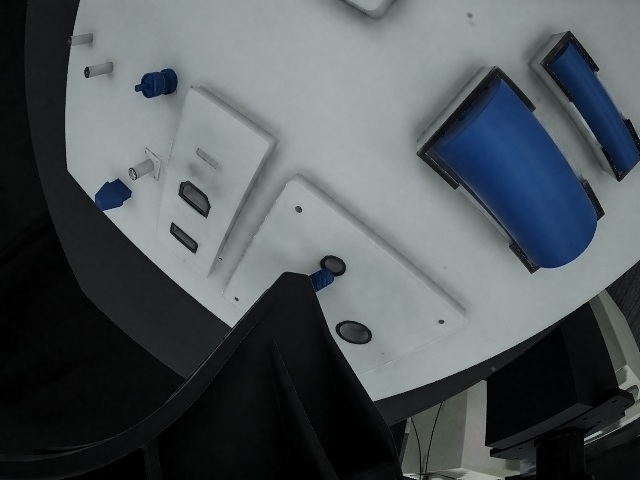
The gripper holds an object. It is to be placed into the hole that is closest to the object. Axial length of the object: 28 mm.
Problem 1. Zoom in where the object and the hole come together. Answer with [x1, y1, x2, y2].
[280, 220, 380, 320]
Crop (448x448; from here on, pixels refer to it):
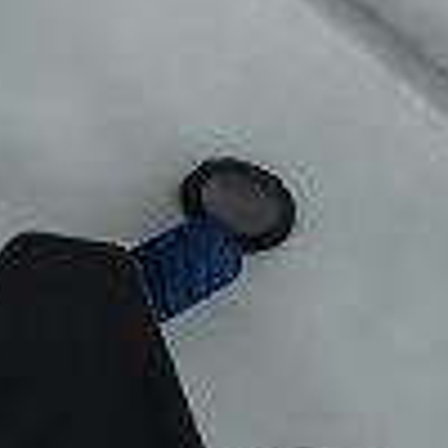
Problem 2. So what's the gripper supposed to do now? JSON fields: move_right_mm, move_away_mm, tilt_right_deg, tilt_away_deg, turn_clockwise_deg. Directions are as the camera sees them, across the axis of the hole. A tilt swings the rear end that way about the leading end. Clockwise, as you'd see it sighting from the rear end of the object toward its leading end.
{"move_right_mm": 0.4, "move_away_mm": -4.4, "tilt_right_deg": 23, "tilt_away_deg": 9, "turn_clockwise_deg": 0}
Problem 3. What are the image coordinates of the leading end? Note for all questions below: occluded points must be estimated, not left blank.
(211, 251)
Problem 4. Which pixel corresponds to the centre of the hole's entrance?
(237, 207)
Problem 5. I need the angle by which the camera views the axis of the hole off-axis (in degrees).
43
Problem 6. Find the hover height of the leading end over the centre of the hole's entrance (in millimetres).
3.3
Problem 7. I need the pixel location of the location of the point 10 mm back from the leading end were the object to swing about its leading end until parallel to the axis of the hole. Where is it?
(179, 313)
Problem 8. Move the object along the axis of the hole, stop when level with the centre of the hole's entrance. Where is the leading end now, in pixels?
(220, 232)
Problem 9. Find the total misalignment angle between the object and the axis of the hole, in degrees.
25
